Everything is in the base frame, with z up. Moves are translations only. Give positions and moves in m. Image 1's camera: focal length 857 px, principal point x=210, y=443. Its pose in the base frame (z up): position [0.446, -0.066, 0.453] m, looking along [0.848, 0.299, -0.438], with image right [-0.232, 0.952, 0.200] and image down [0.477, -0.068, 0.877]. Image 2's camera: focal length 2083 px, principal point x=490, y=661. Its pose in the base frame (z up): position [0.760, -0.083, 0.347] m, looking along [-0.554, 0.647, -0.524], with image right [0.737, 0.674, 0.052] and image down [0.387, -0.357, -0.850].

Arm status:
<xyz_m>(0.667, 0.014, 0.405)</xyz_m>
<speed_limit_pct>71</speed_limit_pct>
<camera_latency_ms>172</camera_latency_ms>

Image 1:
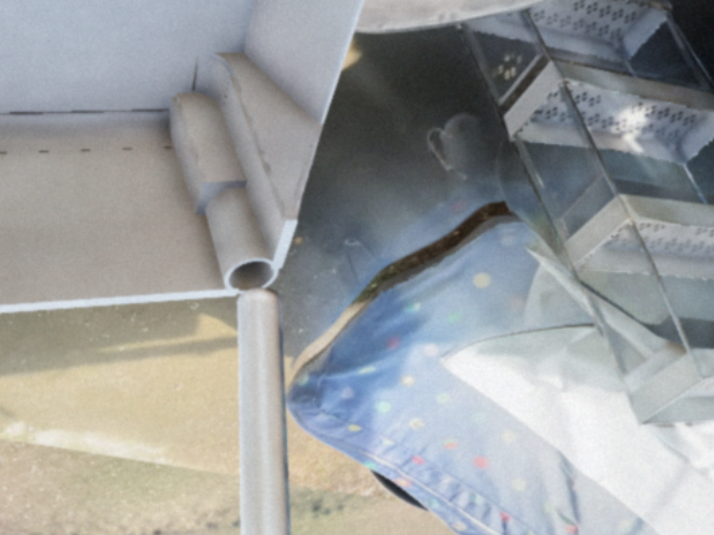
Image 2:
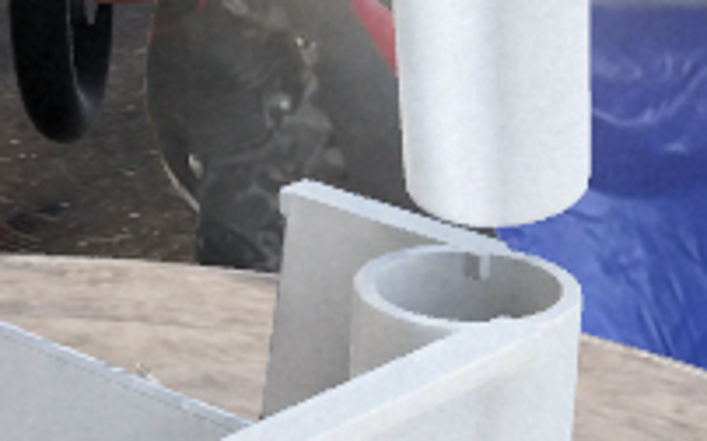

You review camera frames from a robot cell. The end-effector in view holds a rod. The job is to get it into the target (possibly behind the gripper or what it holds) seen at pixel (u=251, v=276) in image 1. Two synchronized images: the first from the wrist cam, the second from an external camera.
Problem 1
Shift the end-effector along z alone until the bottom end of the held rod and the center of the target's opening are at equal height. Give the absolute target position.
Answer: (0.667, 0.014, 0.396)

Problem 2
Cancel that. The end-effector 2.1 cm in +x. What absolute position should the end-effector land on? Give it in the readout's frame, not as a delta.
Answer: (0.688, 0.014, 0.405)
